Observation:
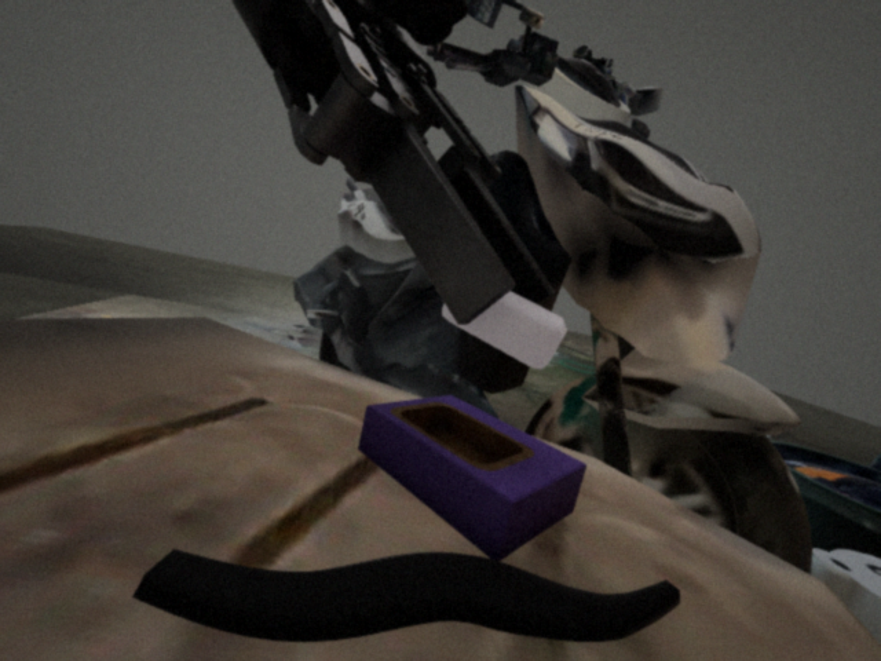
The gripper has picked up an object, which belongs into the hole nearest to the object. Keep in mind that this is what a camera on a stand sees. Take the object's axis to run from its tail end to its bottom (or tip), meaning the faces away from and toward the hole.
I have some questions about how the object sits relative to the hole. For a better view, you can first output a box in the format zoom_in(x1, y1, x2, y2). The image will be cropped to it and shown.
zoom_in(330, 220, 640, 530)
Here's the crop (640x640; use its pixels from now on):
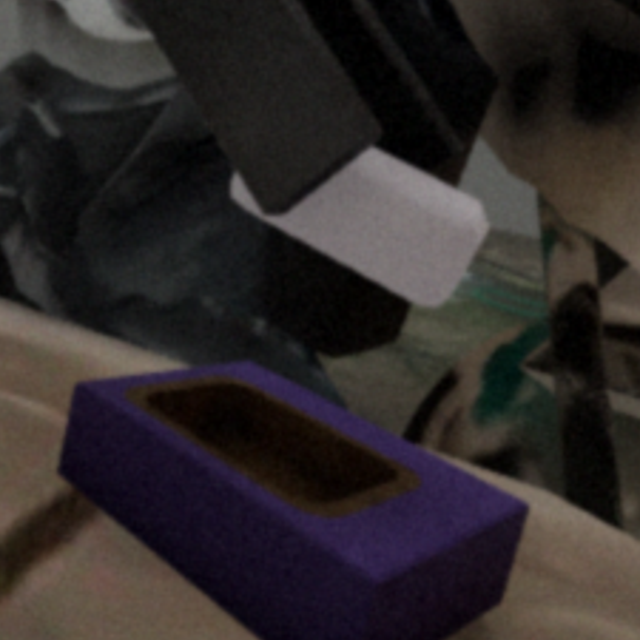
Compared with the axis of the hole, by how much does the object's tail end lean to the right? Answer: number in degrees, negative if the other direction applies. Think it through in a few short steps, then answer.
Bottom at (341, 244)
10 mm back along its center line: (367, 193)
If it were straight, that would be at (354, 187)
The difference has a component of 13.2 px to the right
At about 5.97 px/mm, that's 13.2 / 5.97 = 2.2 mm
Its tail end leans asin(2.2 / 10) = 13° that way, so its bottom points to the left
So: 13
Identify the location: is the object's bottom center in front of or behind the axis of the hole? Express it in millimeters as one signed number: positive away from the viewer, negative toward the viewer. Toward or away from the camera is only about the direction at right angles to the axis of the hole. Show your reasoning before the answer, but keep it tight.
Bottom at (341, 244), hole at (267, 434)
Gap along the axis ≈ 33.8 mm
Pushed straight in, it lands at (296, 426)
Its miss has a component of 15.2 px away from the viewer
Scale that way ≈ 2.14 px/mm
Offset = 15.2 / 2.14 = 7.1 mm
So: 7.1
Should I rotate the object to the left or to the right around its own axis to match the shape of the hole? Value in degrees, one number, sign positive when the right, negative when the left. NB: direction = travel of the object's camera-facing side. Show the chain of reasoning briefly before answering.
Across its bottom, its midline runs from (245, 191) to (443, 300)
Matched to the hole, that would run from (267, 191) to (427, 306)
So it's rolled about 24° to the right
So: -24
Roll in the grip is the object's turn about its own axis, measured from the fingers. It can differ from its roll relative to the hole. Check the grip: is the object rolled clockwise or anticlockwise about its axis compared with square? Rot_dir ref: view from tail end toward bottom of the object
anticlockwise
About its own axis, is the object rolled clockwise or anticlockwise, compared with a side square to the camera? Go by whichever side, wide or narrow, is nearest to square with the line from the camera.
clockwise
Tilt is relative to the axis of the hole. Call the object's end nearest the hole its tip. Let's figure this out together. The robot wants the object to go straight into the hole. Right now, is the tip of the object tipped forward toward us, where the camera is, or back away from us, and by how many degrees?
Back away from us, 7 degrees.
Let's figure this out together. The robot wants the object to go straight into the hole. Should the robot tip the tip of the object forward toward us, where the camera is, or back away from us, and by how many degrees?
Forward toward us, 7 degrees.
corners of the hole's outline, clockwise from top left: (132, 395), (235, 380), (409, 474), (312, 509)
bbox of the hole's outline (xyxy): [132, 380, 409, 509]
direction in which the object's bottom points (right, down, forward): [-0.40, 0.87, 0.30]
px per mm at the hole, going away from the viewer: 2.2
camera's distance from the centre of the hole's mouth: 14.6 cm
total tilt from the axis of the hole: 15 degrees
